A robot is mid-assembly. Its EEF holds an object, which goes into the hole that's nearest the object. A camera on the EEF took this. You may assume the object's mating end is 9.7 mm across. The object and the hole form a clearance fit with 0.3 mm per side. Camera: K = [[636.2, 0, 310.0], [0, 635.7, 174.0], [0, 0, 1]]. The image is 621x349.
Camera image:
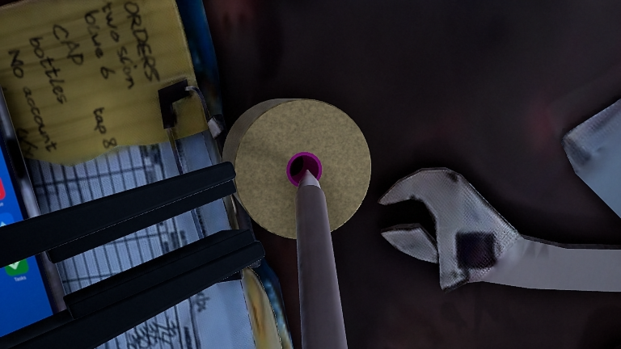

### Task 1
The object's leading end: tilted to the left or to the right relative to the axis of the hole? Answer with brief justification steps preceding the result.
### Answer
Leading end at (307, 170)
50 mm back along its center line: (315, 248)
If it were straight, that would be at (348, 191)
The difference has a component of 30.3 px to the left
At about 3.55 px/mm, that's 30.3 / 3.55 = 8.5 mm
Its tail end leans asin(8.5 / 50) = 10° that way, so its leading end points to the right
=> right

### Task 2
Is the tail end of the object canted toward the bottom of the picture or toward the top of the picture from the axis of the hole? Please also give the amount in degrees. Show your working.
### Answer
Leading end at (307, 170)
50 mm back along its center line: (315, 248)
If it were straight, that would be at (348, 191)
The difference has a component of 57.0 px toward the bottom of the picture
At about 3.61 px/mm, that's 57.0 / 3.61 = 15.8 mm
Its tail end leans asin(15.8 / 50) = 18° that way, so its leading end points toward the top of the picture
=> down, 18°
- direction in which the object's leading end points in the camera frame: [-0.05, -0.43, 0.90]

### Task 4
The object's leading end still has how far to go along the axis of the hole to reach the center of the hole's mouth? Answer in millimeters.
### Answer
Unclear from nearly end-on: roughly 0 to 5 mm. A look from the side would settle it.
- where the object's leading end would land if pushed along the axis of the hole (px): (305, 170)
